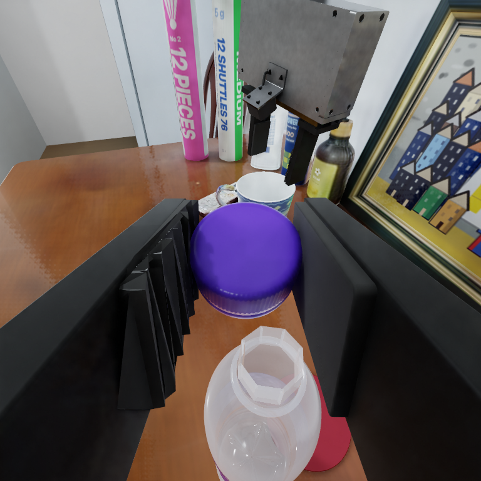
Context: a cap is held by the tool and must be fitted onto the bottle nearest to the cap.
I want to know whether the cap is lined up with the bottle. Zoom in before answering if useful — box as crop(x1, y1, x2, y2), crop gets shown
crop(130, 230, 370, 470)
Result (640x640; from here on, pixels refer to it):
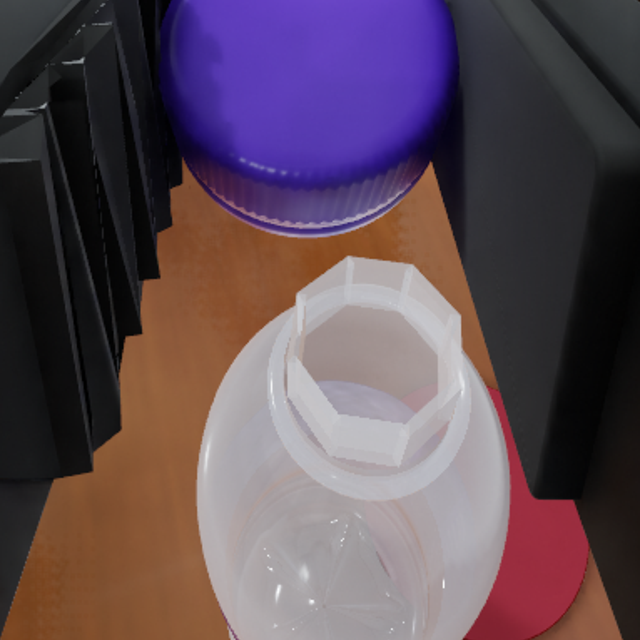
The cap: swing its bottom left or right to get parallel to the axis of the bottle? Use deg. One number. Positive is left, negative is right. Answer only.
-2
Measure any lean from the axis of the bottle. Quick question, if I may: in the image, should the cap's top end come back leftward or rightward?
It should come back 2° leftward.
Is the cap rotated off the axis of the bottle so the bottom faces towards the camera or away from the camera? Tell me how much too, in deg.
away, 14°
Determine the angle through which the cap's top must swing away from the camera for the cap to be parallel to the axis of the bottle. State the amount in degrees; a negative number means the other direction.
14
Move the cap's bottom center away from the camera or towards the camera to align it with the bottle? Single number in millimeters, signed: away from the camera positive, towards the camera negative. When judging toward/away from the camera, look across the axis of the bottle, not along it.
-10.3
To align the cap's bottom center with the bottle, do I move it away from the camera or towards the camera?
towards
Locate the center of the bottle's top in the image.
(376, 337)
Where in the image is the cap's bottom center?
(306, 110)
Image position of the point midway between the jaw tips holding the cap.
(306, 35)
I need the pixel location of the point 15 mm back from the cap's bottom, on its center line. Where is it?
(308, 42)
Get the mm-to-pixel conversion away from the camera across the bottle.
7.3
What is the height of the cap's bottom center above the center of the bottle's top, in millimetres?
33.4 mm
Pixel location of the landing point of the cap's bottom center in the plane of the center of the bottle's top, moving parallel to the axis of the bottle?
(302, 257)
